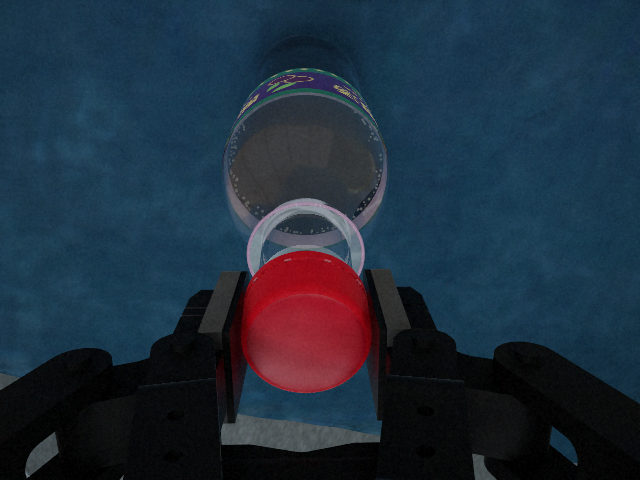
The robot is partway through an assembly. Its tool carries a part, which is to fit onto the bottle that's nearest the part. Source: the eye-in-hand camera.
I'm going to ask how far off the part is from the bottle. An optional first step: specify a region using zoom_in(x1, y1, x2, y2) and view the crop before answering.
zoom_in(220, 170, 390, 340)
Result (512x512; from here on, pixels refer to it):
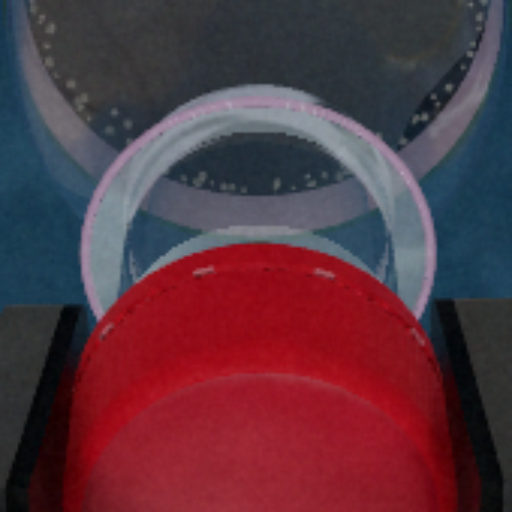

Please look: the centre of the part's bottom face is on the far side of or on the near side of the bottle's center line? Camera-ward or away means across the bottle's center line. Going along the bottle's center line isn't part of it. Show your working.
Leading end at (258, 406), bottle at (259, 354)
Gap along the axis ≈ 5.3 mm
Pushed straight on, it lands at (258, 372)
Its miss has a component of 18.2 px to the far side
Scale that way ≈ 10.02 px/mm
Offset = 18.2 / 10.02 = 1.8 mm
=> Far side
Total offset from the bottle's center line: 1.8 mm
